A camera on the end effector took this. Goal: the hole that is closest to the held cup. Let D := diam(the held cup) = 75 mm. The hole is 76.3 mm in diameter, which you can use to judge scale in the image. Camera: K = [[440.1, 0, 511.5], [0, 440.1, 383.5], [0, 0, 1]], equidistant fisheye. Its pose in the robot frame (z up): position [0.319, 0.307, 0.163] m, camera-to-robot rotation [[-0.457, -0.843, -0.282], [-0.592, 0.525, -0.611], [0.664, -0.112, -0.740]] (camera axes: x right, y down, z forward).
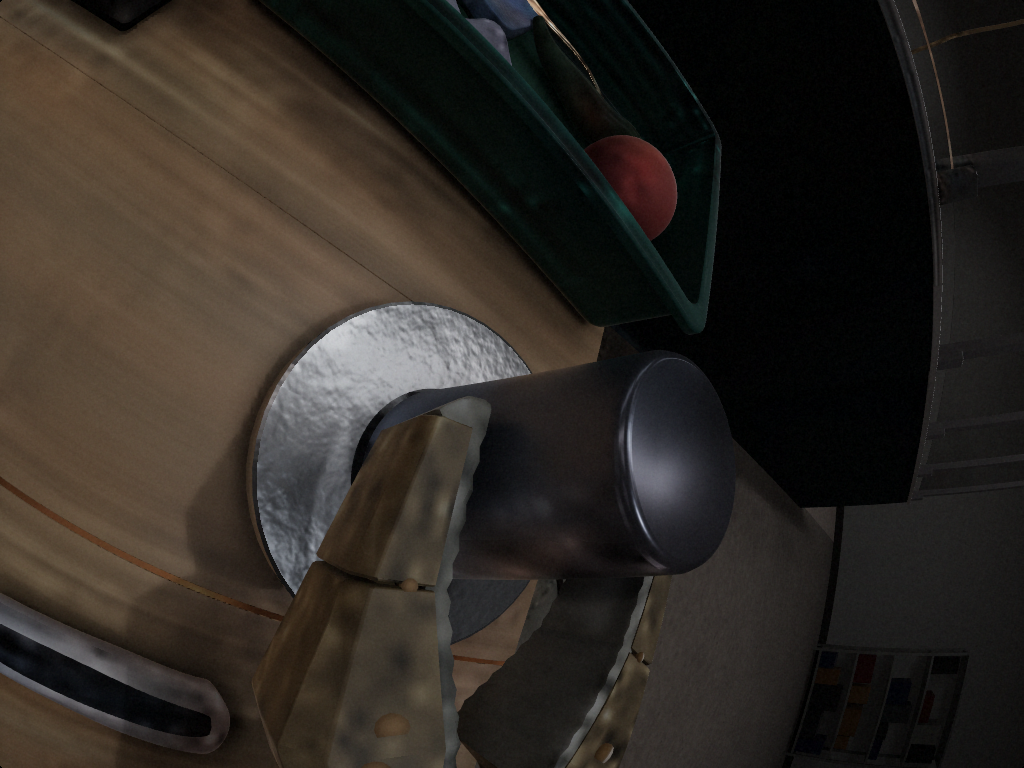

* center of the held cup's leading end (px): (452, 483)
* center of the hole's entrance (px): (438, 481)
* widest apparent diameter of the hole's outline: 183 px
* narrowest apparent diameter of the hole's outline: 156 px
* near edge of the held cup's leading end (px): (360, 471)
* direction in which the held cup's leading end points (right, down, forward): [-0.60, 0.22, 0.77]
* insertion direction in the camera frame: [-0.66, 0.11, 0.74]
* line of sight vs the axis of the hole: 32.2 degrees
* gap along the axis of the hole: 10.9 mm
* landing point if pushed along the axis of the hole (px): (437, 481)
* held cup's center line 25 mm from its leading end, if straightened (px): (493, 488)
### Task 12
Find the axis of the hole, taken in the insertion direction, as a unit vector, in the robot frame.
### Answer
[0.00, 0.00, -1.00]
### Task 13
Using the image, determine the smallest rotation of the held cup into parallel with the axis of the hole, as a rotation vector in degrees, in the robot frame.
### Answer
[0, -8, 0]
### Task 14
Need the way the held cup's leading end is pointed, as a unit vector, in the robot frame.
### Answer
[-0.13, 0.00, -0.99]
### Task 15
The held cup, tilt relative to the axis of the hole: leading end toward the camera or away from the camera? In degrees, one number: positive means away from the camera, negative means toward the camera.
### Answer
5.5
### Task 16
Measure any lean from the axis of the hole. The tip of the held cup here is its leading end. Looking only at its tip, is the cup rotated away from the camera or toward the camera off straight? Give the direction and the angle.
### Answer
Away from the camera, 5.5°
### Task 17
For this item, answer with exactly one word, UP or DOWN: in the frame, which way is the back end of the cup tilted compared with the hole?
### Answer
UP
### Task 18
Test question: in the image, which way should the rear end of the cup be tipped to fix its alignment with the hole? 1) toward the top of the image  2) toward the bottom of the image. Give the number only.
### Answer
2
